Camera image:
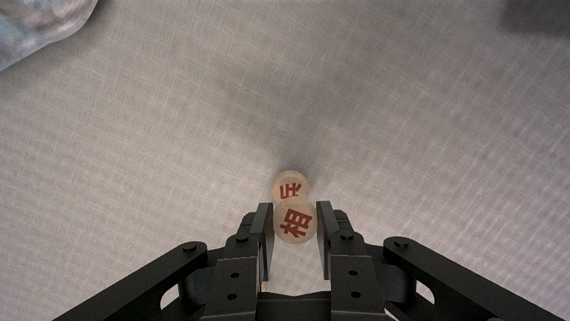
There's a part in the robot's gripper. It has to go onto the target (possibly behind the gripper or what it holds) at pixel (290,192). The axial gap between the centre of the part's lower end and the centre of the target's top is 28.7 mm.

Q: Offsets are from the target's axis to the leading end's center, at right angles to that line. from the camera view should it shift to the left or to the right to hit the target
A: to the left
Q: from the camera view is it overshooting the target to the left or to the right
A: to the right
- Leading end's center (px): [295, 215]
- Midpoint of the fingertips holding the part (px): [295, 224]
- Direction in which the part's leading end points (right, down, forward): [0.03, -0.22, 0.98]
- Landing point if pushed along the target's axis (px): [294, 192]
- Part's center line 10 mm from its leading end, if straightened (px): [295, 225]
